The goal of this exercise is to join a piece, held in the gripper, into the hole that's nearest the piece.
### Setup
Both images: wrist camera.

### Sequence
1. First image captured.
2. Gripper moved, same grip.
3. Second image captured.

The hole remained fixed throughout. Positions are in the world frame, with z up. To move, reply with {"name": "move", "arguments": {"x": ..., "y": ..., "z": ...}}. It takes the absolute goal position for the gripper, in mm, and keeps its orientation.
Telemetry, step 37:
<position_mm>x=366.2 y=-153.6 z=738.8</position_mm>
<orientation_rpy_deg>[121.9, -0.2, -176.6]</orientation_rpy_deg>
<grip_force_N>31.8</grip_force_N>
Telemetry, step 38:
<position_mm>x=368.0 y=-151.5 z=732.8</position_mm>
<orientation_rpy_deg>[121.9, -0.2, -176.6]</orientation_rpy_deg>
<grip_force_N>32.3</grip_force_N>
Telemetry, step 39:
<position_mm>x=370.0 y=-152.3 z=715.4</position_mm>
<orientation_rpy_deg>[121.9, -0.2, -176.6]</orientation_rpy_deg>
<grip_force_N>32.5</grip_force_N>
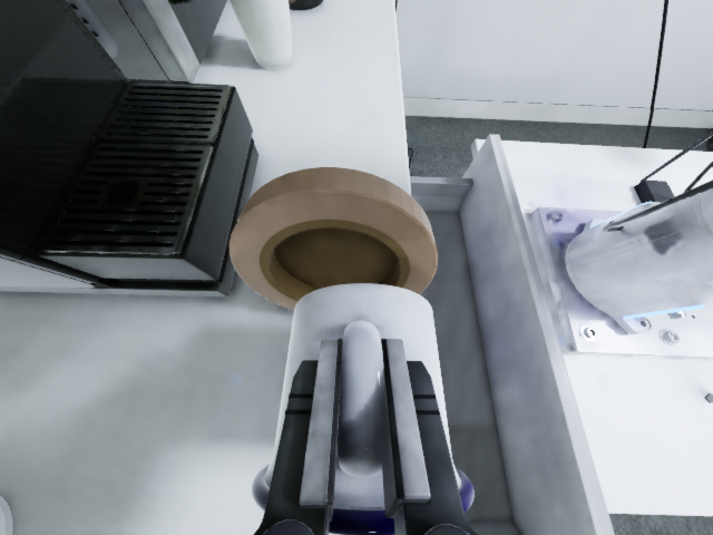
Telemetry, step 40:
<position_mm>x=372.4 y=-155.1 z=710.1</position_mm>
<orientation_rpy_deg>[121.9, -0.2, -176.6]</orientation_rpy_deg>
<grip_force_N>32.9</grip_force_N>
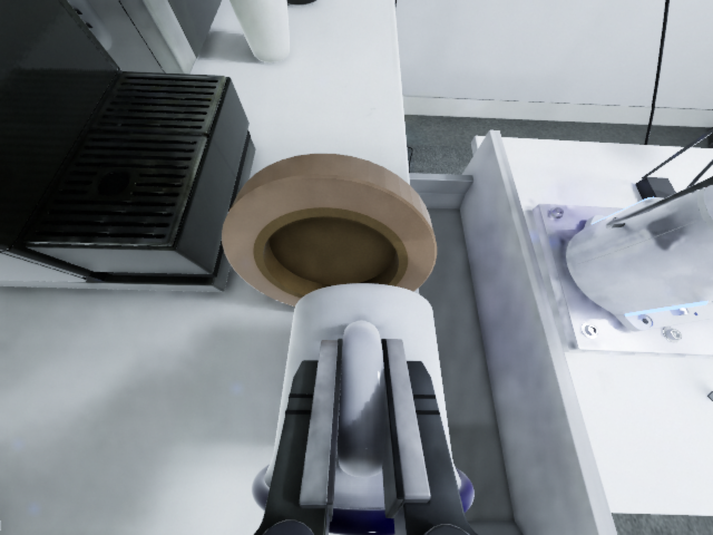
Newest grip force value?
32.9 N
